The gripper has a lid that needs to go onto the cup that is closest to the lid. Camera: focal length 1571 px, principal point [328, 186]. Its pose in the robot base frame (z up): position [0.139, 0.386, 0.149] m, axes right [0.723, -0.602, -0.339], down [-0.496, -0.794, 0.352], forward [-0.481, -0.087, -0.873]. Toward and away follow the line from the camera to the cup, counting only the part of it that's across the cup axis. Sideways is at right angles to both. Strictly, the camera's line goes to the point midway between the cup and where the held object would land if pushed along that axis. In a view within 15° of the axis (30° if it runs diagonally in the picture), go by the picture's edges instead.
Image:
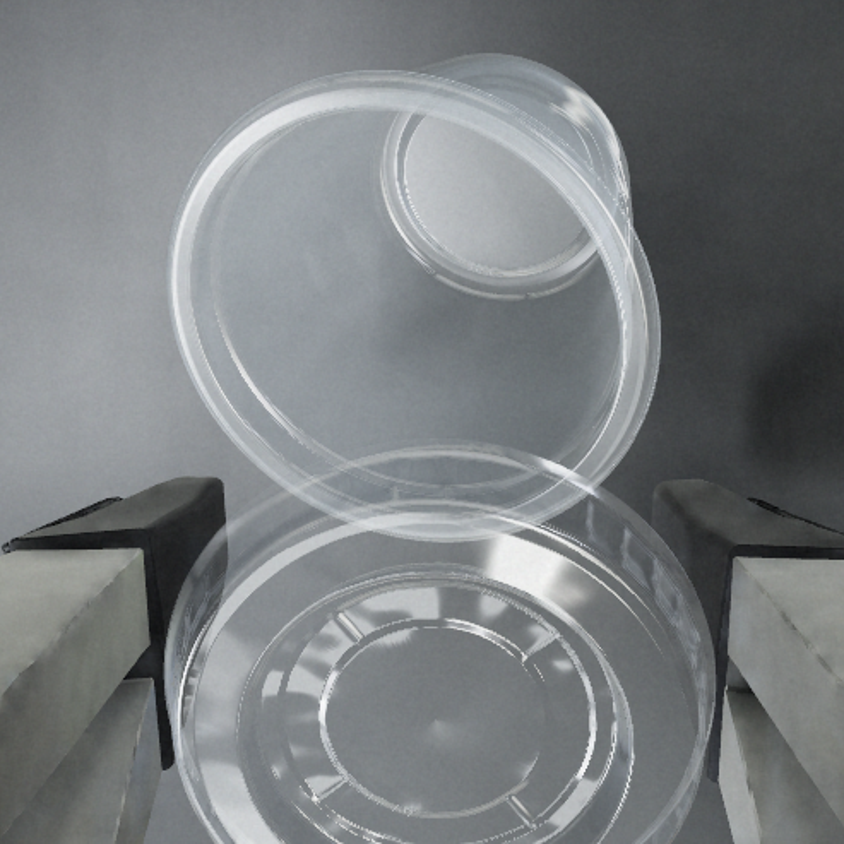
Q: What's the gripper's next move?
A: Tilt the lid's tail end 12.4 degrees left and 10.5 degrees farther from the camera, pivoting on its leading end. Move the lid 17.6 mm left and 25.1 mm closer to the camera. Then guide it straight on.

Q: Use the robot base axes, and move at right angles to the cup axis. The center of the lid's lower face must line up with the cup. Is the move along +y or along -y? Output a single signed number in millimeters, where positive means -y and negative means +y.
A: -27.2

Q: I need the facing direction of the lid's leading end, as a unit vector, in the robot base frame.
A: [-0.26, 0.11, -0.96]

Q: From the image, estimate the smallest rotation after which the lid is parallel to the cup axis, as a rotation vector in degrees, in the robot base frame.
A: [-6, -15, 0]

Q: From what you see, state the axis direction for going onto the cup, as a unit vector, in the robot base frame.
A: [0.00, 0.00, -1.00]
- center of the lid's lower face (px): [436, 687]
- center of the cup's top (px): [396, 323]
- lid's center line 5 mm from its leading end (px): [435, 724]
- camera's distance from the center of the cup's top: 13.3 cm
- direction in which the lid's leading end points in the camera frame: [0.07, -0.30, 0.95]
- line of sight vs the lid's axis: 34.9 degrees
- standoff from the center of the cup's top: 7.9 mm
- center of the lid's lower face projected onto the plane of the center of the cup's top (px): [460, 632]
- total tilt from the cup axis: 16.2 degrees
